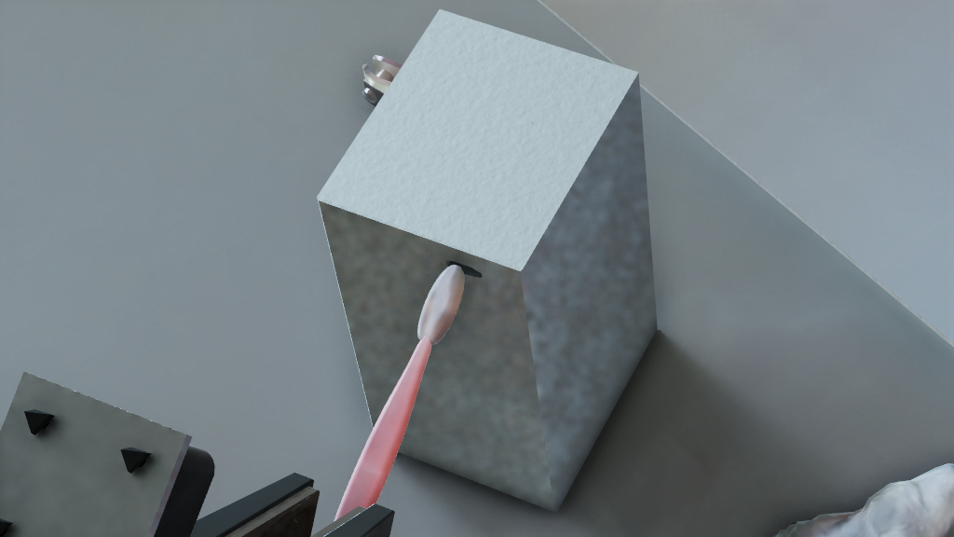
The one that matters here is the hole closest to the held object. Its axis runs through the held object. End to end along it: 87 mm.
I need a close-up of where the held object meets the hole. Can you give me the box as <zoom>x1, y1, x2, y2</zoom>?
<zoom>330, 200, 530, 400</zoom>
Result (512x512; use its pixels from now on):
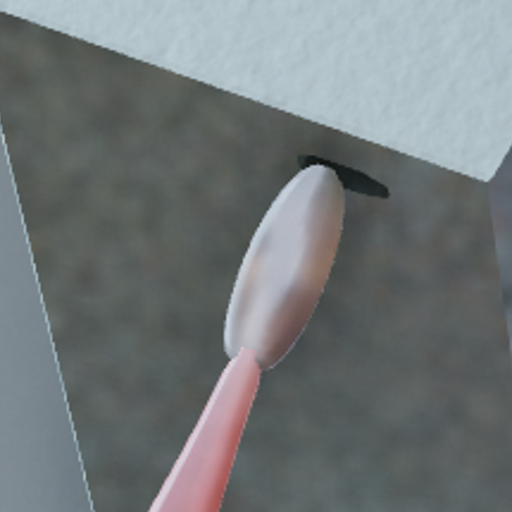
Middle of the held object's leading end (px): (325, 170)
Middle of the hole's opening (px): (343, 176)
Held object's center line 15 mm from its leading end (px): (253, 347)
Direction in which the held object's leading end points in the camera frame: [0.35, -0.86, 0.38]
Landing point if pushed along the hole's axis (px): (332, 157)
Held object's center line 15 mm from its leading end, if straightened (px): (231, 325)
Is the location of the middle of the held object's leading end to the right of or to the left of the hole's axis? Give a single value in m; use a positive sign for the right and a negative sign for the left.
-0.001
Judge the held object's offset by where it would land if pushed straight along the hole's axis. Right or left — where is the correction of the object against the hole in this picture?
Right
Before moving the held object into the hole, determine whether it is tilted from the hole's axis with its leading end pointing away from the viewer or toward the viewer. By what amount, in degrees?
Toward, 7°
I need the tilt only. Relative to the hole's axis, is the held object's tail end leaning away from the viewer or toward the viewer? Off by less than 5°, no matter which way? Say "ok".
Away
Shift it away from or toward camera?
Away
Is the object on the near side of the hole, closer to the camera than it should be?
Yes
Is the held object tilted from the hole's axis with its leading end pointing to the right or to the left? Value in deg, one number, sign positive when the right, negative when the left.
-8
